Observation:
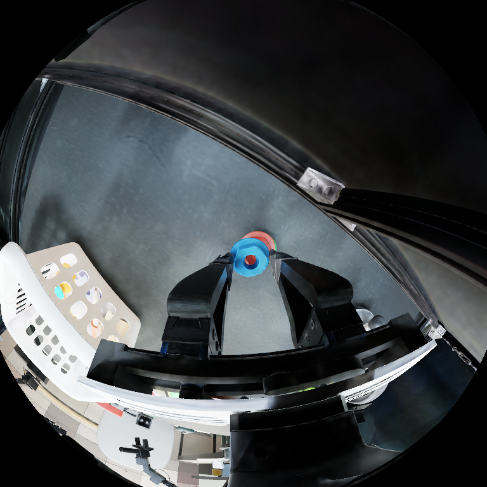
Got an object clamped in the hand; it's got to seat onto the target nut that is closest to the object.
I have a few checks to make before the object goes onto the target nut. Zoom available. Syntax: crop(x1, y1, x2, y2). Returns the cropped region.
crop(190, 210, 290, 310)
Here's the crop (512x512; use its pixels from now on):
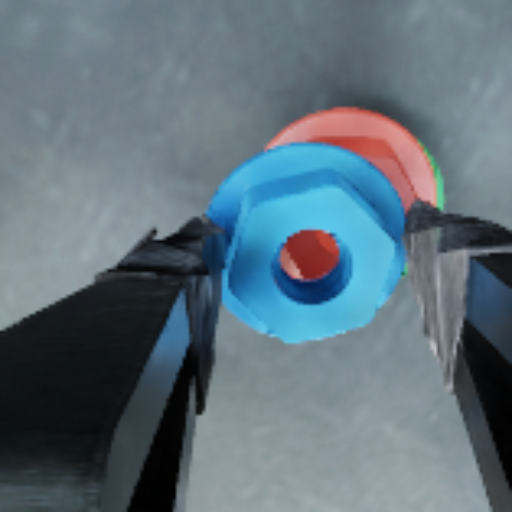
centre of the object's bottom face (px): (305, 241)
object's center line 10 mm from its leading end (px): (310, 261)
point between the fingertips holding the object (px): (308, 231)
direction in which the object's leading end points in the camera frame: [-0.06, -0.24, 0.97]
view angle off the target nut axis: 22°
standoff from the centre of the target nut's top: 3.3 mm
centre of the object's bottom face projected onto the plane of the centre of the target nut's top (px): (303, 234)

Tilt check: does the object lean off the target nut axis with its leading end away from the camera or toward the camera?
away

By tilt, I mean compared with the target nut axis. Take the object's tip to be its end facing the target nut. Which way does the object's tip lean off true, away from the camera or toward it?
Away

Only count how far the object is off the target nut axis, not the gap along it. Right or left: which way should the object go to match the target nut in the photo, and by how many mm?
Right, 8.2 mm

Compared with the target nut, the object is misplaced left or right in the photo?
Left

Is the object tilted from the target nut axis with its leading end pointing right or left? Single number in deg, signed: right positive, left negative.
-1
